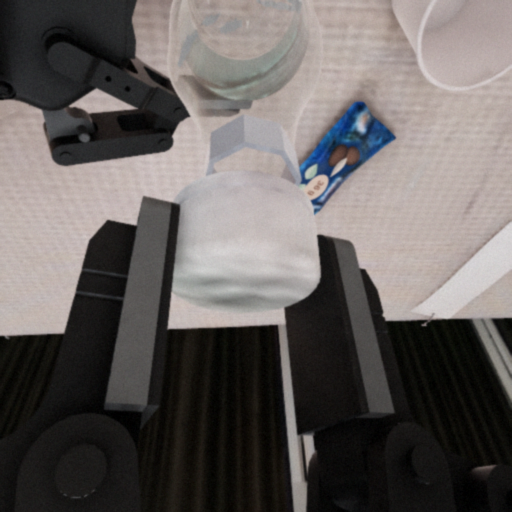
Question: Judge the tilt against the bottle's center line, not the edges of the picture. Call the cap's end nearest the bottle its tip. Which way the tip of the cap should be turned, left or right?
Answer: It should be turned to the left.

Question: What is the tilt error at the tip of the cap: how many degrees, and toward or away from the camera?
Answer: 13° toward the camera

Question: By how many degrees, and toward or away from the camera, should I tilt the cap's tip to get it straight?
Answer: 13 degrees, away from the camera.

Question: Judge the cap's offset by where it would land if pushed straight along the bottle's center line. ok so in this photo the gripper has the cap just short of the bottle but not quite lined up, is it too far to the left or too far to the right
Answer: too far to the left

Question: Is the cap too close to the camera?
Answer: Yes.

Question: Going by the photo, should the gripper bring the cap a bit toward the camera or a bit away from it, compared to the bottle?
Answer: A bit away from the camera, 4.3 mm.

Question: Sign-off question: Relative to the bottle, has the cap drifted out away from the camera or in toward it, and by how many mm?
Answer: In toward the camera, 4.3 mm
